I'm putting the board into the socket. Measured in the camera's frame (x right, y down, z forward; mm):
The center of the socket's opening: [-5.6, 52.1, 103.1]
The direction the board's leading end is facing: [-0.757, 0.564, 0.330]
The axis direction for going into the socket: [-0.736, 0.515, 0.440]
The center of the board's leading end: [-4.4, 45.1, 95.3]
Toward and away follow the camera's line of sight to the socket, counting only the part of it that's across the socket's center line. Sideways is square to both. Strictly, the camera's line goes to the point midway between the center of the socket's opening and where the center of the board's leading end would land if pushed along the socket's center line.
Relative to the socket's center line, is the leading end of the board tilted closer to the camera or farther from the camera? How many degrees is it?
5 degrees closer

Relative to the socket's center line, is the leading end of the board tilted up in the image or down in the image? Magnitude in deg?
4 degrees down

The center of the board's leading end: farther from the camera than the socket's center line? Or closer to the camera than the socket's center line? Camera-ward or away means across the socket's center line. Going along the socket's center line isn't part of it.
closer

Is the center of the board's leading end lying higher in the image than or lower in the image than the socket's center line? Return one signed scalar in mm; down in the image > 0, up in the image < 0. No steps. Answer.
-2.4
